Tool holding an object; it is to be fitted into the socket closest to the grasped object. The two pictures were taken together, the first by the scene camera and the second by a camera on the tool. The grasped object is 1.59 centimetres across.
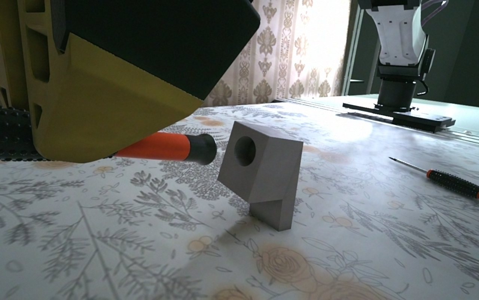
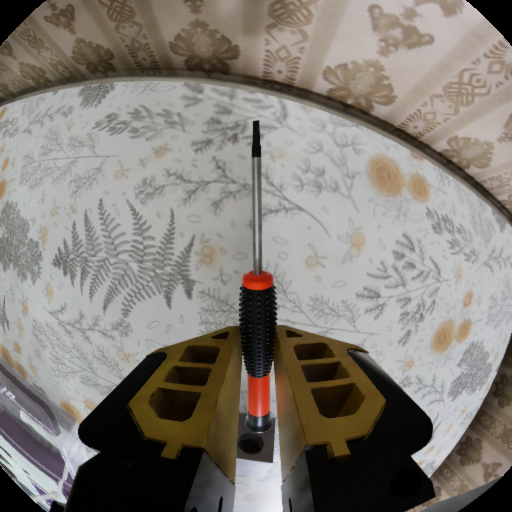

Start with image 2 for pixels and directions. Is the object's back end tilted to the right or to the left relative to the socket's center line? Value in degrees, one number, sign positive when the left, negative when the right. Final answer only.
+9.6

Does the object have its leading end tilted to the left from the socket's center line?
no

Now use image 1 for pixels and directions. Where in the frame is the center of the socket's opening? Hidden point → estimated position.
[244, 151]

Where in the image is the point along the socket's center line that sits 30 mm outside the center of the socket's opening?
[201, 147]

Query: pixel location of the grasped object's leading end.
[206, 149]

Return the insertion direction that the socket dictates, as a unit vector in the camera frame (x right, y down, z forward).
[0.71, 0.06, 0.70]

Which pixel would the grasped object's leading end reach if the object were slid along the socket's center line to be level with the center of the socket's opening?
[243, 152]

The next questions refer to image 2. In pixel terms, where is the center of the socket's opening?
[250, 442]

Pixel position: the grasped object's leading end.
[258, 422]

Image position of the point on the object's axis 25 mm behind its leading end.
[258, 399]

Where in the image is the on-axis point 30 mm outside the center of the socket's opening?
[259, 420]

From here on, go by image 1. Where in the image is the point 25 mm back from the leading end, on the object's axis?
[166, 146]

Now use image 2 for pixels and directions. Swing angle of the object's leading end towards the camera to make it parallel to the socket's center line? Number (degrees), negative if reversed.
+5.6

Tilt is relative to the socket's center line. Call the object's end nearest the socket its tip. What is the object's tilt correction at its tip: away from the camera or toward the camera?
The tip needs 5.6° toward the camera.

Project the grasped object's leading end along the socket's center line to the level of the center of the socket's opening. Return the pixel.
[251, 442]
